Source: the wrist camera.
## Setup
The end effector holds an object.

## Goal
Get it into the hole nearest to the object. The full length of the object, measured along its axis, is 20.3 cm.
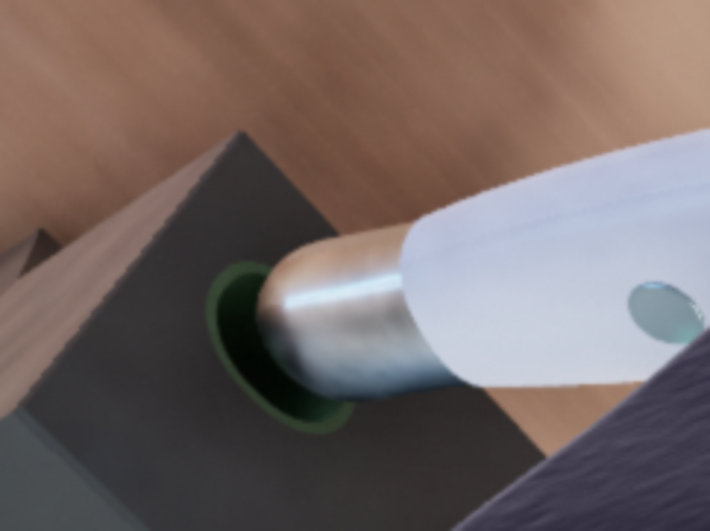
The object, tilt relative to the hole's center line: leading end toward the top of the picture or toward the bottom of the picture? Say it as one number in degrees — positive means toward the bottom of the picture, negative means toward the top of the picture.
-14

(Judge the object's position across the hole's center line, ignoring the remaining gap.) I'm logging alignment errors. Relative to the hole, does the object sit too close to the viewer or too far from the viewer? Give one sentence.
It sits too close to the viewer.

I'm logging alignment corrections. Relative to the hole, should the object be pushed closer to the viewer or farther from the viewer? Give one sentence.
It should be pushed farther from the viewer.
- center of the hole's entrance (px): (283, 348)
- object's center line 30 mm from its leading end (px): (600, 270)
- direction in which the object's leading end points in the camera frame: [-0.82, 0.18, 0.54]
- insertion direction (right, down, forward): [-0.75, 0.42, 0.52]
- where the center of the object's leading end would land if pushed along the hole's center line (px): (215, 370)
